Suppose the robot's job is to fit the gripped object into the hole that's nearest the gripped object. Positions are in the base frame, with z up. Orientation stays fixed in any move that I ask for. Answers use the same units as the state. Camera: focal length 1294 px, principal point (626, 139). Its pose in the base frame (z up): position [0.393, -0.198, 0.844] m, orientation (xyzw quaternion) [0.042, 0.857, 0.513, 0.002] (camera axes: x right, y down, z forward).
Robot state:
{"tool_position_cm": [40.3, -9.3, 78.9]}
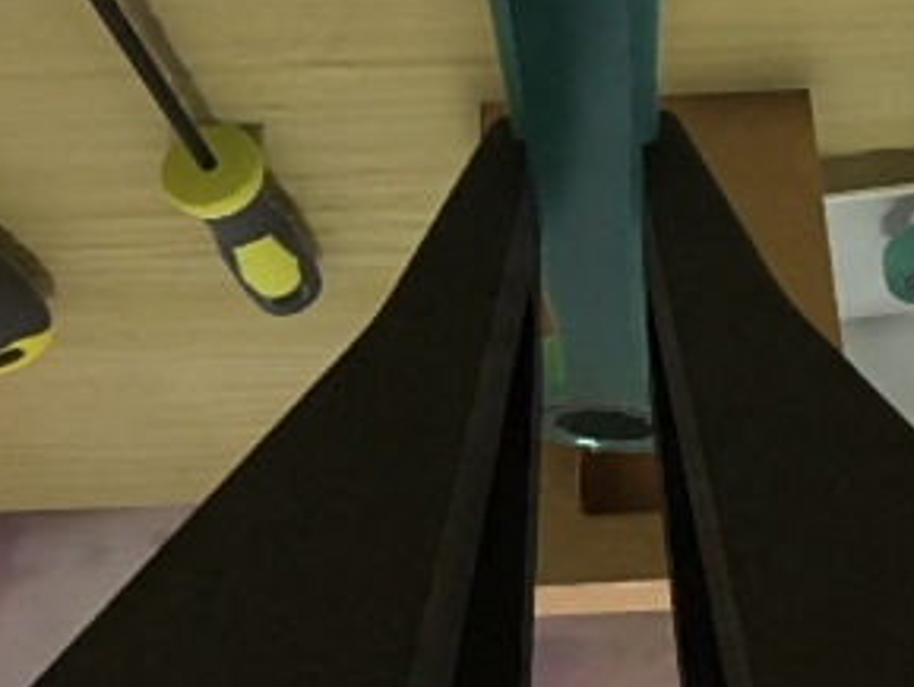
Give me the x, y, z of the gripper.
[40.3, -9.3, 78.9]
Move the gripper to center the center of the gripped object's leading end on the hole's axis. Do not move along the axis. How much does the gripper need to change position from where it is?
[-1.0, 0.1, 0.4]
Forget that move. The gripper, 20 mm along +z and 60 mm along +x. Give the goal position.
[46.3, -9.3, 80.9]
